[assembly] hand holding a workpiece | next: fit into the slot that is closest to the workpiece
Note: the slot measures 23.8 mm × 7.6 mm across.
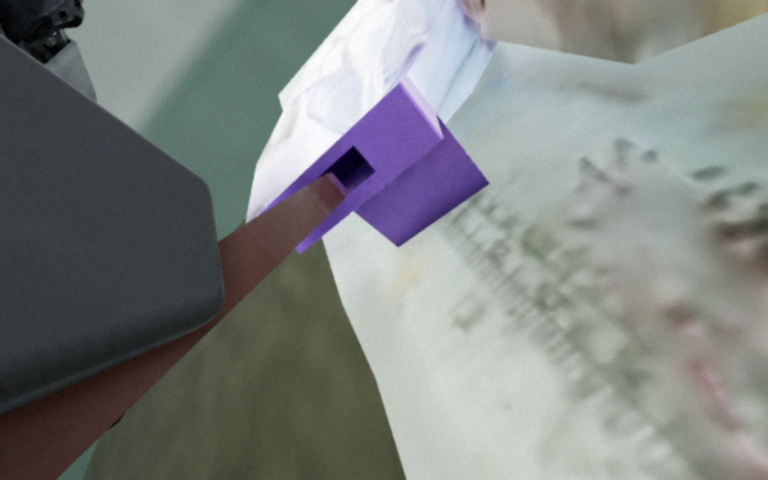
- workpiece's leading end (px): [324, 196]
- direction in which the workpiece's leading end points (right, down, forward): [0.23, -0.43, 0.87]
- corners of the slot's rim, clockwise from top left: [284, 208], [353, 145], [375, 171], [306, 229]
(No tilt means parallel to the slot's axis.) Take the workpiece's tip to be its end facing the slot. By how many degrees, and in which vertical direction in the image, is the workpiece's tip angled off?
2° down
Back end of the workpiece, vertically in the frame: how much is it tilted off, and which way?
2°, up
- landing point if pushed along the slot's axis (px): [328, 191]
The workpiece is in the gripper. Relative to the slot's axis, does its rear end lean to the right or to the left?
left
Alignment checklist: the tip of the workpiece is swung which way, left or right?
right
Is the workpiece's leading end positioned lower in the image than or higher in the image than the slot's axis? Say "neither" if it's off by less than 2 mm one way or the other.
neither
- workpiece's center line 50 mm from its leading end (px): [132, 353]
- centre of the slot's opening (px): [328, 190]
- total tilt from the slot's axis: 8°
